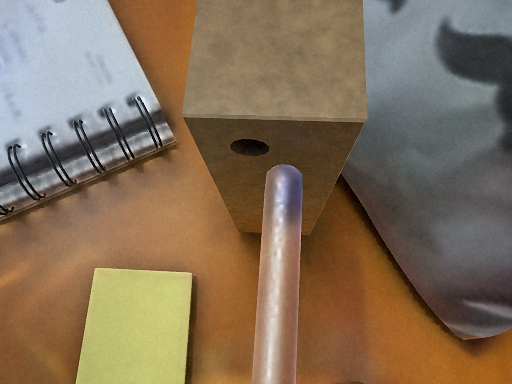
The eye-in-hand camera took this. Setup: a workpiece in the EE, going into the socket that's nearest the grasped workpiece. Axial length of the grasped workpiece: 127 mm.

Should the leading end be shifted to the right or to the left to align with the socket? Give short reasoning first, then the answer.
Leading end at (284, 168), socket at (249, 147)
Gap along the axis ≈ 4.1 mm
Pushed straight in, it lands at (285, 149)
Its miss has a component of 35.8 px to the right
Scale that way ≈ 5.0 px/mm
Offset = 35.8 / 5.0 = 7.2 mm
=> Left
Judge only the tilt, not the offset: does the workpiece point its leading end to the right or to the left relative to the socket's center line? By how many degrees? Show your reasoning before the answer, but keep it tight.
Leading end at (284, 168)
30 mm back along its center line: (276, 332)
If it were straight, that would be at (278, 332)
The difference has a component of 2.3 px to the left
At about 5.86 px/mm, that's 2.3 / 5.86 = 0.4 mm
Its rear end leans asin(0.4 / 30) = 1° that way, so its leading end points to the right
=> Right, 1 degree
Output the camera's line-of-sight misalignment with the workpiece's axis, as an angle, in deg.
69 degrees
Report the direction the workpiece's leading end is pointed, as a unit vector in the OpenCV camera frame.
[0.07, -0.95, 0.29]
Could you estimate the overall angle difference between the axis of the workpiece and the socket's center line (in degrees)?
1 degree
